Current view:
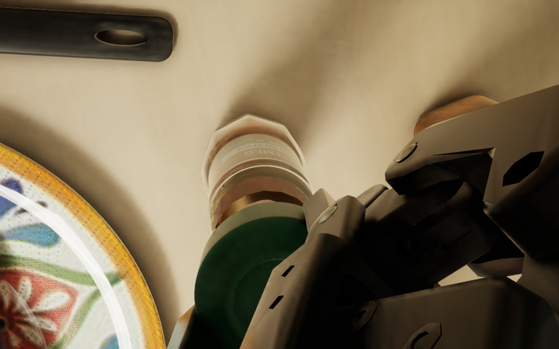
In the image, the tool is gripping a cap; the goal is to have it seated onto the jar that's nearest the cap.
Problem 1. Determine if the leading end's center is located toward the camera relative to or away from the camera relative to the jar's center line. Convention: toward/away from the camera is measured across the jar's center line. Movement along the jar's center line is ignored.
Toward
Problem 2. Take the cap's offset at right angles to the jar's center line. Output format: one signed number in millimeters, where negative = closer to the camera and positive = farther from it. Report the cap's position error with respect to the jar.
-5.1
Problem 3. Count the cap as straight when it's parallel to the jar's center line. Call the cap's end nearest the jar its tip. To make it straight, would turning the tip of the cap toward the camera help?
Yes
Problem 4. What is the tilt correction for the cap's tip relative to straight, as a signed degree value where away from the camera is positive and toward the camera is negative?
-2.4°
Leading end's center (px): (274, 272)
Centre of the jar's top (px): (266, 244)
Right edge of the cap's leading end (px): (346, 258)
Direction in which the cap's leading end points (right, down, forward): [-0.06, -0.24, 0.97]
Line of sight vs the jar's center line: 22.5 deg
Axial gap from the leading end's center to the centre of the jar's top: 33.0 mm
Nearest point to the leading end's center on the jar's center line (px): (274, 289)
